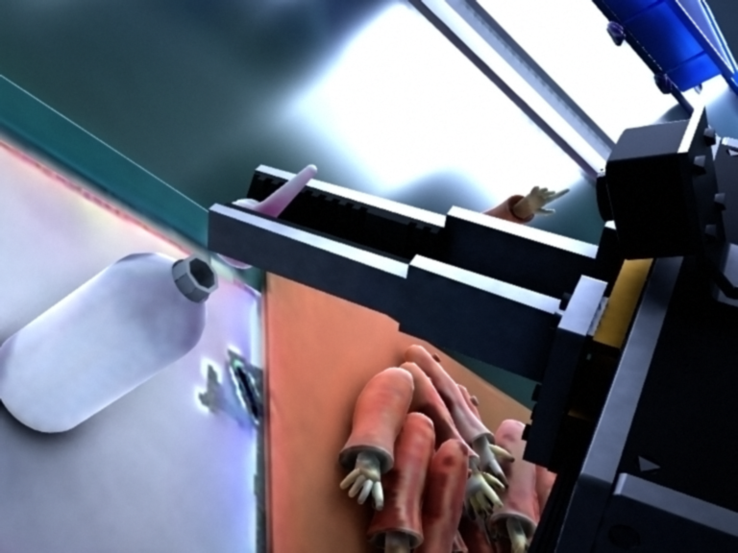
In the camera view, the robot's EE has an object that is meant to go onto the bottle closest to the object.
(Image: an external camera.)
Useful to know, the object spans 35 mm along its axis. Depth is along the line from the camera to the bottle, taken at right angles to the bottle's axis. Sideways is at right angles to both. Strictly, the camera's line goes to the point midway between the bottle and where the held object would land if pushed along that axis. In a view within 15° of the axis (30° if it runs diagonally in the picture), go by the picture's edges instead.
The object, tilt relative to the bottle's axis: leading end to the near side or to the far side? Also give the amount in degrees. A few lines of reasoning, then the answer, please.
If it were straight, the object would be seen about 57° from end-on
It's seen about 55° from end-on
Its back end leans 57 - 55 = 2° to the near side, so its leading end points to the far side
So: 2° to the far side
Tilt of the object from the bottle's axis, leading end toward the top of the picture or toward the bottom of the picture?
Down
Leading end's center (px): (231, 244)
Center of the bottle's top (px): (202, 273)
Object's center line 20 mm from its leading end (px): (276, 202)
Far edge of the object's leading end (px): (245, 235)
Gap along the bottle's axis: 13.2 mm
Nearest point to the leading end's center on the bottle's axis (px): (234, 250)
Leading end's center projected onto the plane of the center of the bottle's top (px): (199, 267)
